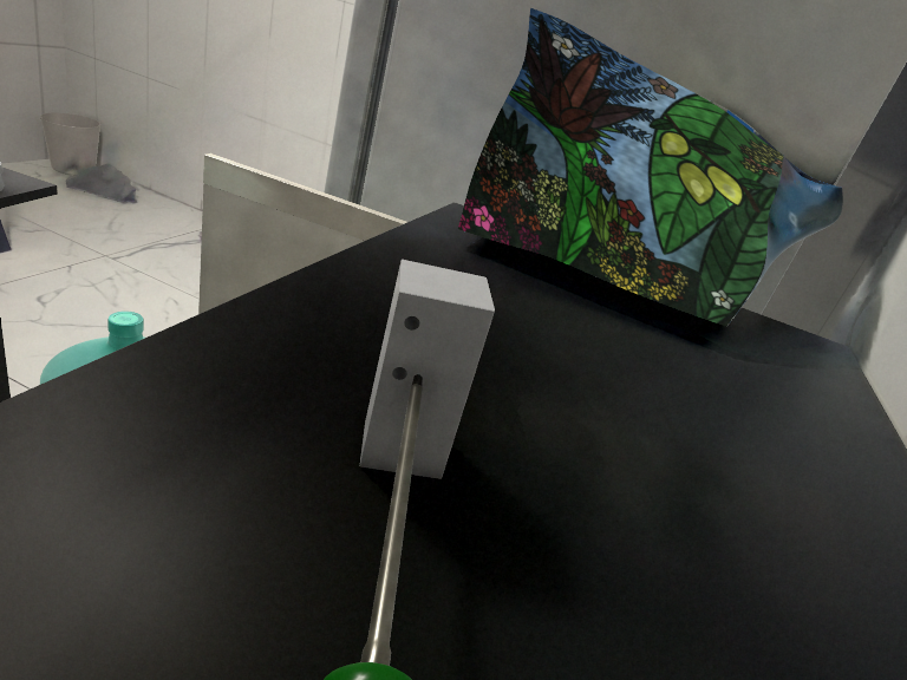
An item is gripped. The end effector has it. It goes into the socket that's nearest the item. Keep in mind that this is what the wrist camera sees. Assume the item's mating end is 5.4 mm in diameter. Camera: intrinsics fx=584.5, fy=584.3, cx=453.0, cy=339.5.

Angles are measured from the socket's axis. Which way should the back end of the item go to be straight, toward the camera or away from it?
Away from the camera, by 5°.
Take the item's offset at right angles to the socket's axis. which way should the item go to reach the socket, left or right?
left
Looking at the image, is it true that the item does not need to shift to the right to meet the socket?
Yes
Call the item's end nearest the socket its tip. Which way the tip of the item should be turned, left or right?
It should be turned to the left.
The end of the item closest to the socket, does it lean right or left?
It leans right.
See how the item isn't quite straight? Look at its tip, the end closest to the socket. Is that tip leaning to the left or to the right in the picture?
Right
